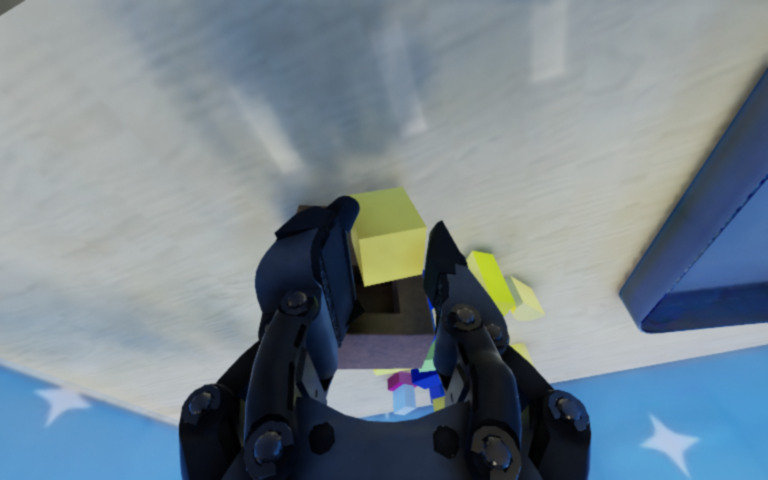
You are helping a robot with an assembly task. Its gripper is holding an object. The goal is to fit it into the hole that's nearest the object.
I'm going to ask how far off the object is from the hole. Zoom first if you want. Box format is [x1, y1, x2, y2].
[310, 170, 480, 340]
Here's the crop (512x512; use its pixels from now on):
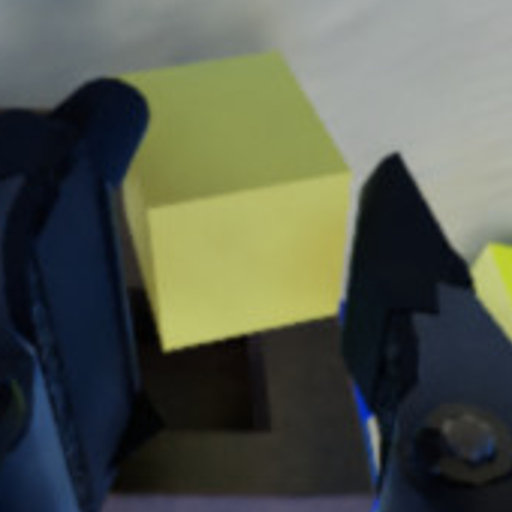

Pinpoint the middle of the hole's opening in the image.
(186, 354)

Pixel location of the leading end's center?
(225, 260)

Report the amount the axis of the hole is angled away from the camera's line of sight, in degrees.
39.1

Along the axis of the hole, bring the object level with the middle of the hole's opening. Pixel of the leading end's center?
(211, 354)

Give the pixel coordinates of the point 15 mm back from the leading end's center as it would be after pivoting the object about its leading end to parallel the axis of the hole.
(235, 191)

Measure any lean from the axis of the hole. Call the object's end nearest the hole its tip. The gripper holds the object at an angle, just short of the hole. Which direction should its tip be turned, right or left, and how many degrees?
Left, 6.7 degrees

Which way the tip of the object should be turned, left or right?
It should be turned to the left.

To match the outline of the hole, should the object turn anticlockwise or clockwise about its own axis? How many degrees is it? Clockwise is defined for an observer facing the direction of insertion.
11.8° clockwise

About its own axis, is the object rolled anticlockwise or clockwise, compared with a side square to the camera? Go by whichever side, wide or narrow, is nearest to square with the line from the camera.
anticlockwise

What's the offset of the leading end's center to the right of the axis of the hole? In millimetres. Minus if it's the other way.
5

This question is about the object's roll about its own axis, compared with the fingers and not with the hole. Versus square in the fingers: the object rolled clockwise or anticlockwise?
anticlockwise
